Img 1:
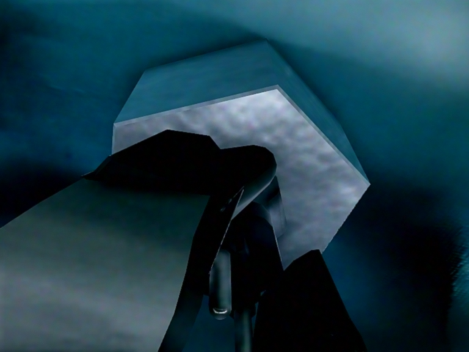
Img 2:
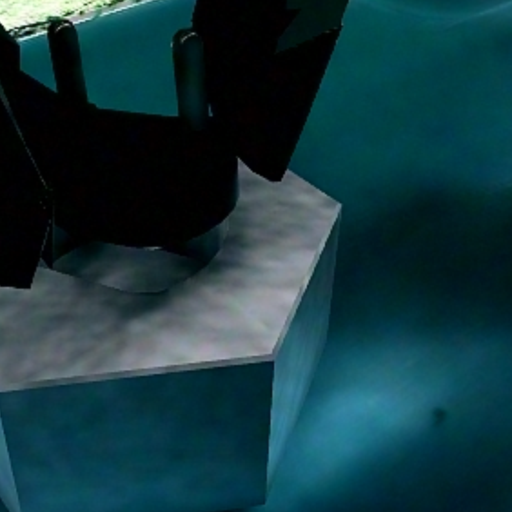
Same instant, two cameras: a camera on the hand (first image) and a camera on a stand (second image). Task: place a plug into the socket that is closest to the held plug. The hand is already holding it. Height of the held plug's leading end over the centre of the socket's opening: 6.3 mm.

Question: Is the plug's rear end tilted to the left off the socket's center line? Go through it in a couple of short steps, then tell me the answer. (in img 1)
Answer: Leading end at (231, 241)
20 mm back along its center line: (232, 309)
If it were straight, that would be at (229, 316)
The difference has a component of 2.8 px to the right
At about 4.83 px/mm, that's 2.8 / 4.83 = 0.6 mm
Its rear end leans asin(0.6 / 20) = 2° that way, so its leading end points to the left
Answer: No
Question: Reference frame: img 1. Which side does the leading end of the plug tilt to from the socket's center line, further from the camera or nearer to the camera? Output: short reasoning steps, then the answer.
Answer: If it were straight, the plug would be seen about 50° from end-on
It's seen about 43° from end-on
Its rear end leans 50 - 43 = 7° nearer to the camera, so its leading end points further from the camera
Answer: Further
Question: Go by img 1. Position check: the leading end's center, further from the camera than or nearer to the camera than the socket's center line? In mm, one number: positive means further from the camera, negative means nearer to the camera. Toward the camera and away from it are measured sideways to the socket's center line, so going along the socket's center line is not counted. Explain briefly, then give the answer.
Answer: Img 1: leading end at (231, 241), socket at (230, 211)
Img 2: leading end at (144, 200), socket at (121, 222)
Let g be the gap along the axis, d the offset away from img 1's camera, and s the offset to the right in img 1
s ≈ 0.3 mm
In img 1 it looks 7.8 mm out along the axis: 0.7 g + 0.71 d = 7.8
In img 2 it looks 3.0 mm out along the axis: 0.78 g - 0.43 d + 0.45 s = 3.0
Solving: g = 6.3 mm, d = 4.8 mm
Answer: 4.8
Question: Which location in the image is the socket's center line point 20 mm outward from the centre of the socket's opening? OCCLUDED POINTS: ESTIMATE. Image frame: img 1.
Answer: (229, 276)
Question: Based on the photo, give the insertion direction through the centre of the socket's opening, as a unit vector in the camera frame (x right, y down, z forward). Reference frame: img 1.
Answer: [0.00, -0.62, 0.79]
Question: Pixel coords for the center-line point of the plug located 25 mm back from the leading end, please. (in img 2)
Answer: (123, 45)
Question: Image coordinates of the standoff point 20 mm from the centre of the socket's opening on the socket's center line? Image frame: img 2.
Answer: (113, 113)
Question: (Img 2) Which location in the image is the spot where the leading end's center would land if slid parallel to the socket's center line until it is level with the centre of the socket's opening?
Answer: (146, 233)
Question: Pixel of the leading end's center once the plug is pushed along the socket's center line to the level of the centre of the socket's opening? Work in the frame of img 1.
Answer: (231, 223)
